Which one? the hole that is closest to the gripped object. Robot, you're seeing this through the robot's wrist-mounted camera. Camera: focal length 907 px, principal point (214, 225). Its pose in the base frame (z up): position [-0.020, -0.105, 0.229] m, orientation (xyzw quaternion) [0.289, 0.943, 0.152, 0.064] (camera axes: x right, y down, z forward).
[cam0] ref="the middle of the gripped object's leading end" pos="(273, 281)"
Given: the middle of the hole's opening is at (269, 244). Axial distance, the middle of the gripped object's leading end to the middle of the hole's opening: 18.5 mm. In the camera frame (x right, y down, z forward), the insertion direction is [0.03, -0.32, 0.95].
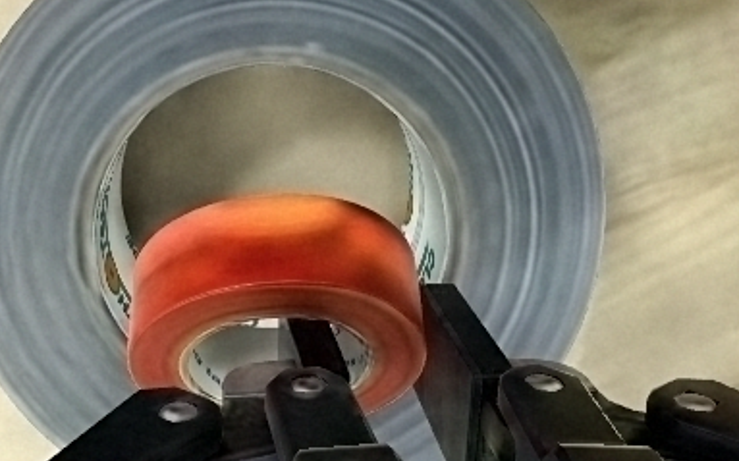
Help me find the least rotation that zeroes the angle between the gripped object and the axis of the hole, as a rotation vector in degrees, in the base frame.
[28, -16, 0]
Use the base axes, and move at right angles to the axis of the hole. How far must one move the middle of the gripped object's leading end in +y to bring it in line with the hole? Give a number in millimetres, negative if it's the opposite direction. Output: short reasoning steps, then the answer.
Move right ≈ -0.3 mm, along [-0.87, 0.49, 0.00]
Move away from the camera ≈ -0.9 mm, along [0.49, 0.87, 0.00]
y: -0.3 × 0.49 + -0.9 × 0.87 = -0.9 mm
=> -0.9
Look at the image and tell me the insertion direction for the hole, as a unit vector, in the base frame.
[0.00, 0.00, -1.00]
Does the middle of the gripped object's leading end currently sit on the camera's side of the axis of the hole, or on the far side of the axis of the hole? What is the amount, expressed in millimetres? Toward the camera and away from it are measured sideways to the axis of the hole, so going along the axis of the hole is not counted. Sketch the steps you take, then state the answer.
Leading end at (273, 281), hole at (269, 244)
Gap along the axis ≈ 18.5 mm
Pushed straight in, it lands at (271, 248)
Its miss has a component of 3.8 px away from the camera
Scale that way ≈ 4.43 px/mm
Offset = 3.8 / 4.43 = 0.9 mm
=> Far side, 0.9 mm
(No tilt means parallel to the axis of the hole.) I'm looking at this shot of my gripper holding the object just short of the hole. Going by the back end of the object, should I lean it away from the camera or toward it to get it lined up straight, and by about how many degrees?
Toward the camera, 33°
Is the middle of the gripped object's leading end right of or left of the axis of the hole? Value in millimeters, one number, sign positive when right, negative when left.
0.3
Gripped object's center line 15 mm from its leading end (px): (278, 349)
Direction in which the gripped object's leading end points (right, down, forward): [-0.01, -0.78, 0.62]
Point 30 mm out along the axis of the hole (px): (273, 301)
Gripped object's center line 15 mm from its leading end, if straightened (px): (276, 314)
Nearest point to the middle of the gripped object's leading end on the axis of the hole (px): (271, 277)
